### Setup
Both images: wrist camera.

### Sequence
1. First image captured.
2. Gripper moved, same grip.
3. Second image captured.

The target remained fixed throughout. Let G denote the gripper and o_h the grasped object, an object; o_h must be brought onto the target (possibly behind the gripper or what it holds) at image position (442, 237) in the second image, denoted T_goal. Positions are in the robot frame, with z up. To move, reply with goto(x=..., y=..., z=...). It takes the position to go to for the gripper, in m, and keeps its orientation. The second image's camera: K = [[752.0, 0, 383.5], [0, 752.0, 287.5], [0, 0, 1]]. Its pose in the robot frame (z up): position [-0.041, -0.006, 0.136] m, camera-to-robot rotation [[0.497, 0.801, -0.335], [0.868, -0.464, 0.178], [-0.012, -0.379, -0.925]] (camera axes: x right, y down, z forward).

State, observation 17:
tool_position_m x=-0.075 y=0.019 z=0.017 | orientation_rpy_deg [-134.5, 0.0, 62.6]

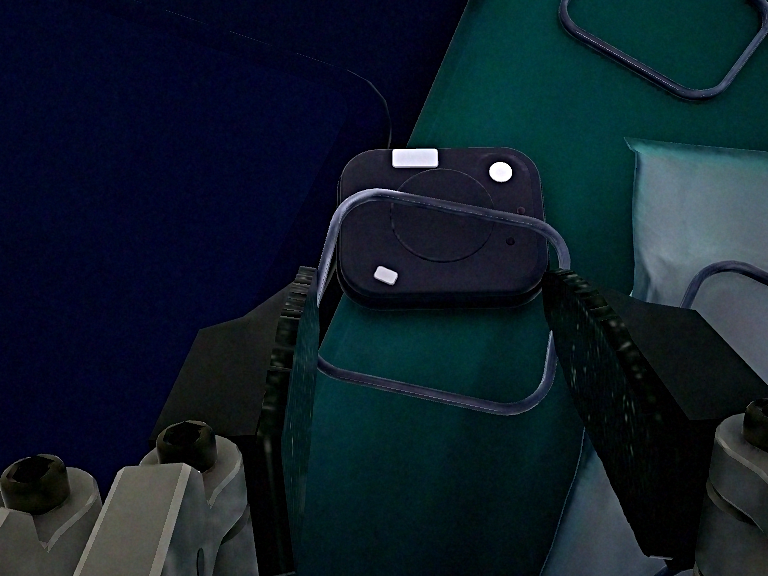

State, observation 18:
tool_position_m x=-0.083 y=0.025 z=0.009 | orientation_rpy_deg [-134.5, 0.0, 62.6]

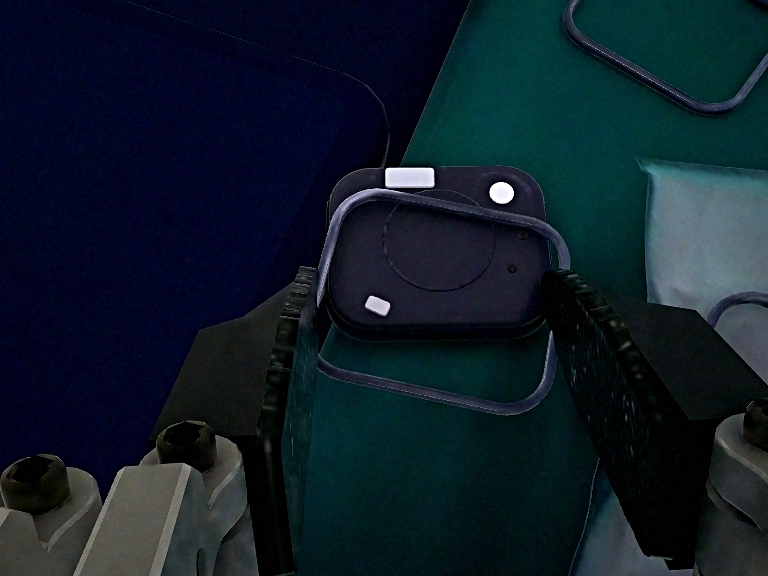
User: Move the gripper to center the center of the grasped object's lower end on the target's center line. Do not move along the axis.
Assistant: goto(x=-0.093, y=0.032, z=0.009)
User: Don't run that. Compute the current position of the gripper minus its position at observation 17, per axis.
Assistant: x=-0.008 y=0.006 z=-0.008
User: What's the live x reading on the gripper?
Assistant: -0.083 m
